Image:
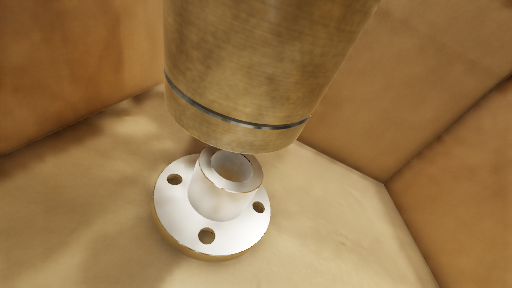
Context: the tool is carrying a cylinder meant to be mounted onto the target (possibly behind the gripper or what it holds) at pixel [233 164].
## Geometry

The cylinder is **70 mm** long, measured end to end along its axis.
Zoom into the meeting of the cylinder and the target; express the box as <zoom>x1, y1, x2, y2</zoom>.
<zoom>60, 0, 330, 270</zoom>
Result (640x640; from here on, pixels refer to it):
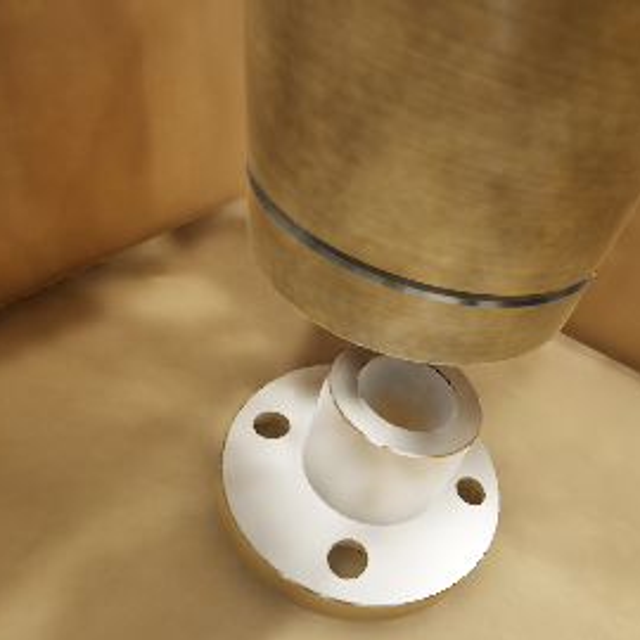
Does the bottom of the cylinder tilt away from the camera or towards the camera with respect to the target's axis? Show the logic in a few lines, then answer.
If it were straight, the cylinder would be seen about 66° from end-on
It's seen about 57° from end-on
Its tail end leans 66 - 57 = 9° towards the camera, so its bottom points away from the camera
=> Away
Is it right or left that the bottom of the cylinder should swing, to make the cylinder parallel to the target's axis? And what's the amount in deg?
5° left
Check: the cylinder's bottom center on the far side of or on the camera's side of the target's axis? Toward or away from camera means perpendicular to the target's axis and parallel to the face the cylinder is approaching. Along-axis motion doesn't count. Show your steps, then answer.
Bottom at (423, 246), target at (410, 390)
Gap along the axis ≈ 22.5 mm
Pushed straight on, it lands at (380, 348)
Its miss has a component of 25.6 px away from the camera
Scale that way ≈ 3.52 px/mm
Offset = 25.6 / 3.52 = 7.3 mm
=> Far side
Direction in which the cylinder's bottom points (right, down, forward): [-0.29, 0.68, 0.67]
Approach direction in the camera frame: [-0.40, 0.74, 0.54]
